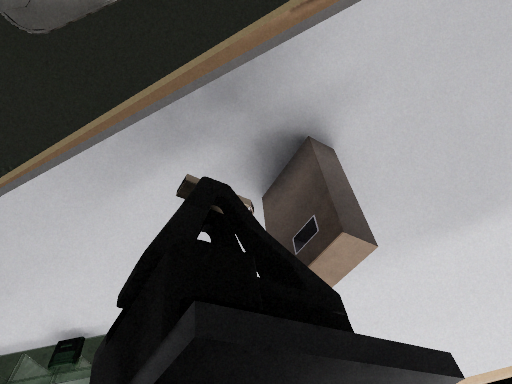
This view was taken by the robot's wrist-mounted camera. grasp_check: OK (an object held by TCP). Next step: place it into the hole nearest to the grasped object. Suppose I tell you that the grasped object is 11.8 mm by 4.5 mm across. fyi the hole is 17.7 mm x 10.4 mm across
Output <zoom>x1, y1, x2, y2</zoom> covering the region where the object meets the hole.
<zoom>160, 120, 380, 340</zoom>
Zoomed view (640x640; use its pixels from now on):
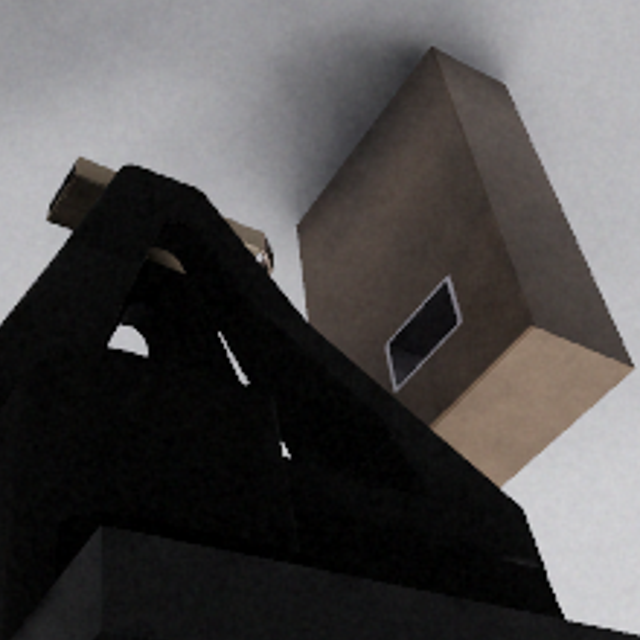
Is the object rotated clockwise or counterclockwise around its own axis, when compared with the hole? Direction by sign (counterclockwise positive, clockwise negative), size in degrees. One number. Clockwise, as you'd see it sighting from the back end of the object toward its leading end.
-4
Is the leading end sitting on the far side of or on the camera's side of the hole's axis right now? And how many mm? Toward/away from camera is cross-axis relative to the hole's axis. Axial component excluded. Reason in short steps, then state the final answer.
Leading end at (266, 270), hole at (421, 334)
Gap along the axis ≈ 26.7 mm
Pushed straight in, it lands at (394, 320)
Its miss has a component of 30.2 px away from the camera
Scale that way ≈ 2.89 px/mm
Offset = 30.2 / 2.89 = 10.4 mm
Answer: 10.4 mm to the far side
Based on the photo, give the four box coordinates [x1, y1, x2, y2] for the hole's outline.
[388, 279, 458, 388]
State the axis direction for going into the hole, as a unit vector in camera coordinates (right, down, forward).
[0.86, 0.36, 0.36]
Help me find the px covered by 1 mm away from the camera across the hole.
3.1
